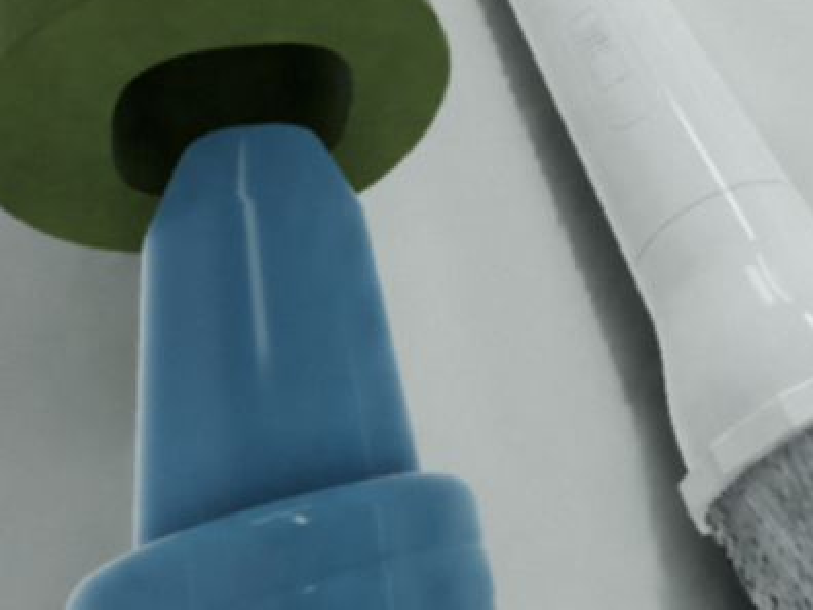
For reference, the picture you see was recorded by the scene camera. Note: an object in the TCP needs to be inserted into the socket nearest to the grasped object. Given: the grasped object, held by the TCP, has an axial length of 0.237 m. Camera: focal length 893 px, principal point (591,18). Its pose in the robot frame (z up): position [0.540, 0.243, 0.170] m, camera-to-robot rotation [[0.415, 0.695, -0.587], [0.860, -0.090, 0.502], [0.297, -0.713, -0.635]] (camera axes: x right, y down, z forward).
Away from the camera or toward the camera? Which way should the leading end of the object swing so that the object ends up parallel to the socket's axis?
away

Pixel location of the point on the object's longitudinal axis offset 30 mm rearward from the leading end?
(277,465)

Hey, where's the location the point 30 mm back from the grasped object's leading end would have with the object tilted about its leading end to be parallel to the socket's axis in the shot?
(316,437)

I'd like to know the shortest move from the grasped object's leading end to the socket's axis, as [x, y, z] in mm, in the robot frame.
[0.0, -0.7, 2.6]

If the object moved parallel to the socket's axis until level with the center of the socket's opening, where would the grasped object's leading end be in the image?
(243,138)

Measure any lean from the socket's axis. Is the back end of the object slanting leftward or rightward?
It slants leftward.

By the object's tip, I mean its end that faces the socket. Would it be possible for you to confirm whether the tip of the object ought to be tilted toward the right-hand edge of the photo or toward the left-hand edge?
It ought to be tilted toward the left-hand edge.

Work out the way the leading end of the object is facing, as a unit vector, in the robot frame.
[-0.98, 0.09, 0.17]

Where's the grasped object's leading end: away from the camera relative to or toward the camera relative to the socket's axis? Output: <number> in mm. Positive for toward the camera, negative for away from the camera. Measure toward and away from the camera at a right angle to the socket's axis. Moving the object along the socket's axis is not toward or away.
-2.6

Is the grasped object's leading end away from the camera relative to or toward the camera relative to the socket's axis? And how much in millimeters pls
away, 2.6 mm

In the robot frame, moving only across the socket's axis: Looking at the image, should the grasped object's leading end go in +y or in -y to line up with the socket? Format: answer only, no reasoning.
-y

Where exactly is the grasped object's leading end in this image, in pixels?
(249,162)

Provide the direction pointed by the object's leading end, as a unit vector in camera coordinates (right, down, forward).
[-0.28, -0.81, 0.52]

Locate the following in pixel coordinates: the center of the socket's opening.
(238,123)
